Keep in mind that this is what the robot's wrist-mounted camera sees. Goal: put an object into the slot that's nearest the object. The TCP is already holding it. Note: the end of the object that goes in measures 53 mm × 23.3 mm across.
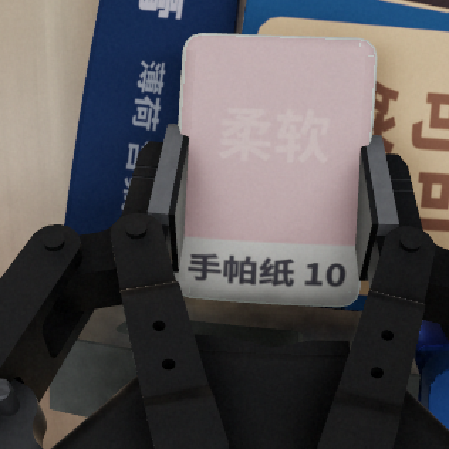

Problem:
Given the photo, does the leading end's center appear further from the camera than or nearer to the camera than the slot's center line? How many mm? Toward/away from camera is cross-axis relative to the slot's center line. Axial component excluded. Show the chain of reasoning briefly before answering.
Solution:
Leading end at [264, 298], slot at [210, 333]
Gap along the axis ≈ 13.2 mm
Pushed straight in, it lands at [261, 340]
Its miss has a component of 4.2 px nearer to the camera
Scale that way ≈ 0.95 px/mm
Offset = 4.2 / 0.95 = 4.4 mm
Answer: 4.4 mm nearer
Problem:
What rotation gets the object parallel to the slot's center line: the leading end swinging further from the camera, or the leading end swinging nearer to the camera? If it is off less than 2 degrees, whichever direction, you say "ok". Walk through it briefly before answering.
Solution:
If it were straight, the object would be seen about 77° from end-on
It's seen about 78° from end-on
Its back end leans 78 - 77 = 1° further from the camera, so its leading end points nearer to the camera
Answer: ok
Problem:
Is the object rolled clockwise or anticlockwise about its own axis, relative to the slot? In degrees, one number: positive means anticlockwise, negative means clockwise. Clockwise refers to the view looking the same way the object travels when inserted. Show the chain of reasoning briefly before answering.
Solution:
Across its leading end, its midline runs from [179, 291] to [348, 302]
Matched to the slot, that would run from [181, 289] to [349, 304]
So it's rolled about 7° anticlockwise
Answer: 7
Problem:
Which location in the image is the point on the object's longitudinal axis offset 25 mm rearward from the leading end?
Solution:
[269, 214]
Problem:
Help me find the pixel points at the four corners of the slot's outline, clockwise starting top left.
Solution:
[110, 331], [136, 312], [304, 331], [298, 354]
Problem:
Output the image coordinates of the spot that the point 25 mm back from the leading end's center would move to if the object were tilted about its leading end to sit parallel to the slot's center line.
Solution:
[269, 214]
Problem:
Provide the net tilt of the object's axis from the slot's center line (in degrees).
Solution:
1
